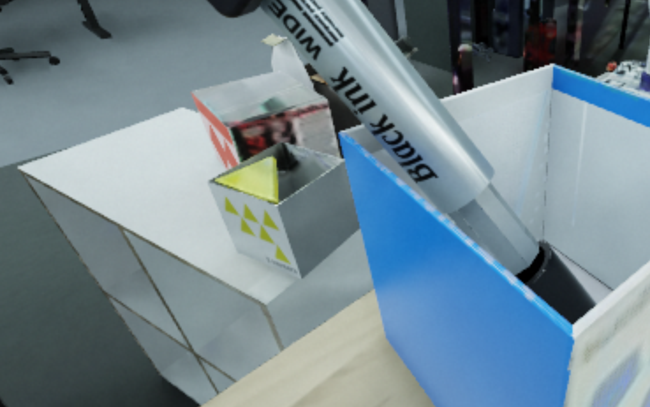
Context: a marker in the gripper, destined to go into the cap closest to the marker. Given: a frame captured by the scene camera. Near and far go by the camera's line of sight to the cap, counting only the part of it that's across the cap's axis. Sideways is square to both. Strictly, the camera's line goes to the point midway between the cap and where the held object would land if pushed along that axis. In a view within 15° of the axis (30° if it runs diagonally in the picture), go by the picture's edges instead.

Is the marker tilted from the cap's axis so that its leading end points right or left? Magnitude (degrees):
1.5° left
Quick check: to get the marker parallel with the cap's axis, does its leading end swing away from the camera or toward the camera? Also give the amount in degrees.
0.5° away
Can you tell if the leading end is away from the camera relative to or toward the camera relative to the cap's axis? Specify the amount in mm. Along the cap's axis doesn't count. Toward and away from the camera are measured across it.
1.2 mm away
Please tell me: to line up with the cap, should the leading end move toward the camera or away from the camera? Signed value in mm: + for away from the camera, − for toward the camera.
-1.2
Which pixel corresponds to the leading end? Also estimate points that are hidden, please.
(519, 258)
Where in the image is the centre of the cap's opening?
(522, 266)
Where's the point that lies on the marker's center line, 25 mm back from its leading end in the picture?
(472, 202)
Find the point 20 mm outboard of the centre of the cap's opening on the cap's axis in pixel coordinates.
(484, 224)
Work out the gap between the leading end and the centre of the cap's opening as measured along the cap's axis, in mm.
2.5
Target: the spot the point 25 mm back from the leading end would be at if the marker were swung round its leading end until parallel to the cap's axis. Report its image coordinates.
(471, 204)
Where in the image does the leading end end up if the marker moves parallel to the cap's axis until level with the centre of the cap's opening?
(523, 263)
